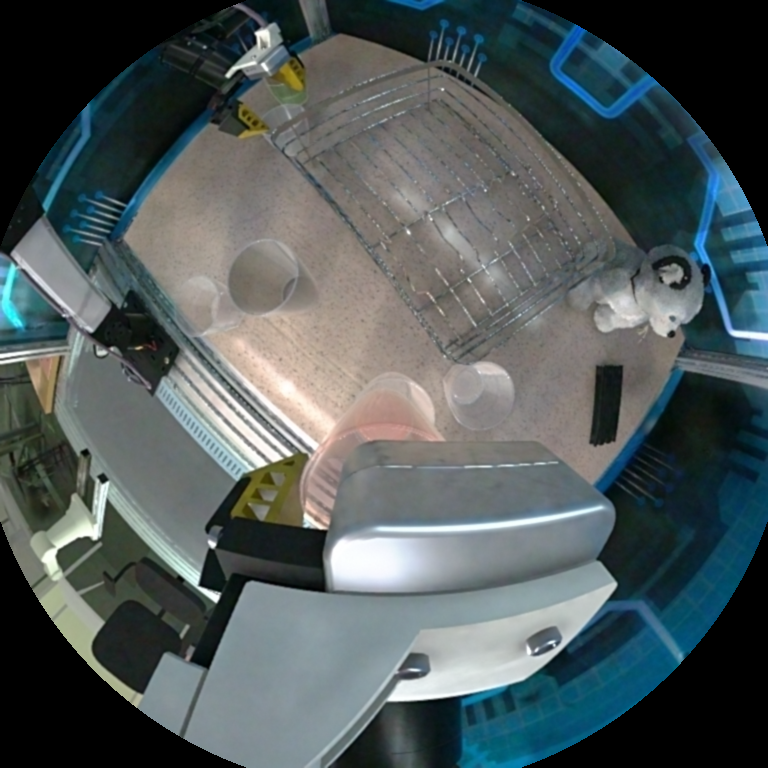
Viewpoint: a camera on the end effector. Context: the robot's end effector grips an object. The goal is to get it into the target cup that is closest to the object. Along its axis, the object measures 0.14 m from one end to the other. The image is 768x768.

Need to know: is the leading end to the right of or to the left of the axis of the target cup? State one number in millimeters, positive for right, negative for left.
-9
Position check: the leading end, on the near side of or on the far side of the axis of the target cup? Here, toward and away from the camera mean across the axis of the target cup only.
Near side
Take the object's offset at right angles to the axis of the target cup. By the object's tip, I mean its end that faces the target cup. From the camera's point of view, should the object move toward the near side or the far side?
Toward the far side.
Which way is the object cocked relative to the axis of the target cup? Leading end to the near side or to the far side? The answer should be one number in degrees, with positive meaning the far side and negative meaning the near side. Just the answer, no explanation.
-1
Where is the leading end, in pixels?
(383, 418)
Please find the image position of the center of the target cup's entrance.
(393, 419)
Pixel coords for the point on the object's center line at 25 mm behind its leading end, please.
(383, 426)
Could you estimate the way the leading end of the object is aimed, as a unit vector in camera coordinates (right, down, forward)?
[0.00, -0.18, 0.98]
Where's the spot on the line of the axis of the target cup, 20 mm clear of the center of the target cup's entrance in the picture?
(393, 425)
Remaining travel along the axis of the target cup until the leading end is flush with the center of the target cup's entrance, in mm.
Unclear at this size: probably 0 to 12 mm. A closer look would settle it.
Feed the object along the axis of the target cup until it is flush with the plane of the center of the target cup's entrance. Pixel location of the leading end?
(383, 415)
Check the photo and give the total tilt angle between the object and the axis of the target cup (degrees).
1°
